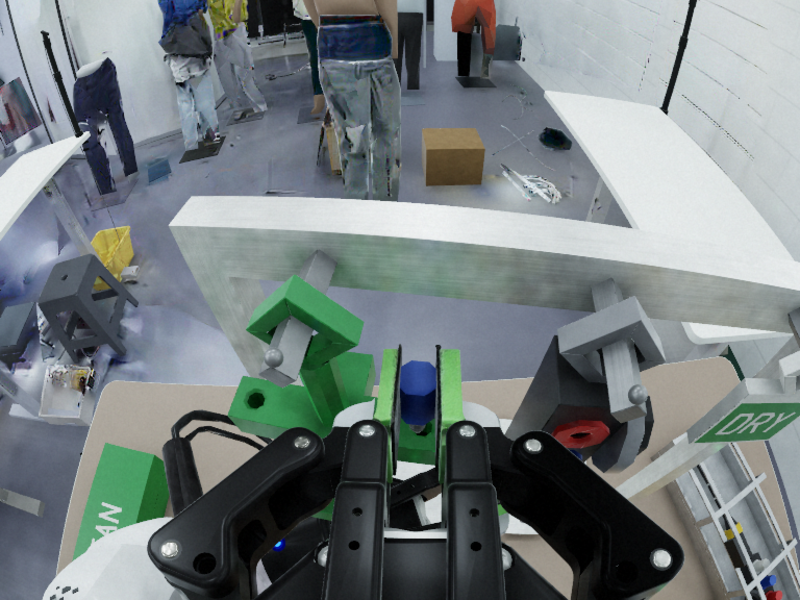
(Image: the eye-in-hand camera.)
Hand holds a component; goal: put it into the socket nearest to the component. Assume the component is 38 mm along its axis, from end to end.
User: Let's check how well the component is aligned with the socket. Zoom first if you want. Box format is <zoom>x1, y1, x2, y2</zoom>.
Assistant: <zoom>370, 370, 480, 480</zoom>
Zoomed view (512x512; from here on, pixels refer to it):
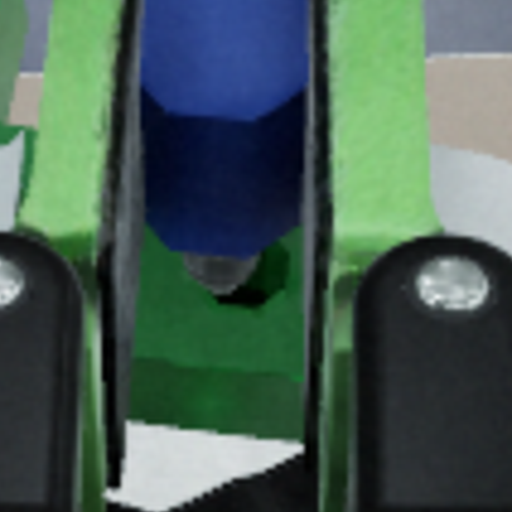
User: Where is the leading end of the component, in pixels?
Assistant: [220, 277]
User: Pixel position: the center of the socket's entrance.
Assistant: [244, 259]
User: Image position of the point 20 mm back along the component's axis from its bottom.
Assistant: [221, 161]
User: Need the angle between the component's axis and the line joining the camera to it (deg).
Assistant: 30
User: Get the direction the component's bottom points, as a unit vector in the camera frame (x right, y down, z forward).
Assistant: [0.03, 0.74, 0.67]
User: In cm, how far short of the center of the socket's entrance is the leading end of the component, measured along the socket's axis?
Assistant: 1.12 cm
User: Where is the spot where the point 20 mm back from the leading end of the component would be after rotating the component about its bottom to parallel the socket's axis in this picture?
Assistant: [222, 185]
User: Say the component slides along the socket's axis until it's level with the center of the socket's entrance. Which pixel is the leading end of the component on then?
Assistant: [219, 320]
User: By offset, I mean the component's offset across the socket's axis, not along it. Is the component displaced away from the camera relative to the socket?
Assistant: No
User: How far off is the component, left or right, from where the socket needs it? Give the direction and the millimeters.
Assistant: 2.2 mm left
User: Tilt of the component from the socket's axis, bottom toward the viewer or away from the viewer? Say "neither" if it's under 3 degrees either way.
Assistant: Toward
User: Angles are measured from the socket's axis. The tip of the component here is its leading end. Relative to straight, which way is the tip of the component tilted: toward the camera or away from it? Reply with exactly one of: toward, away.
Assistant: toward
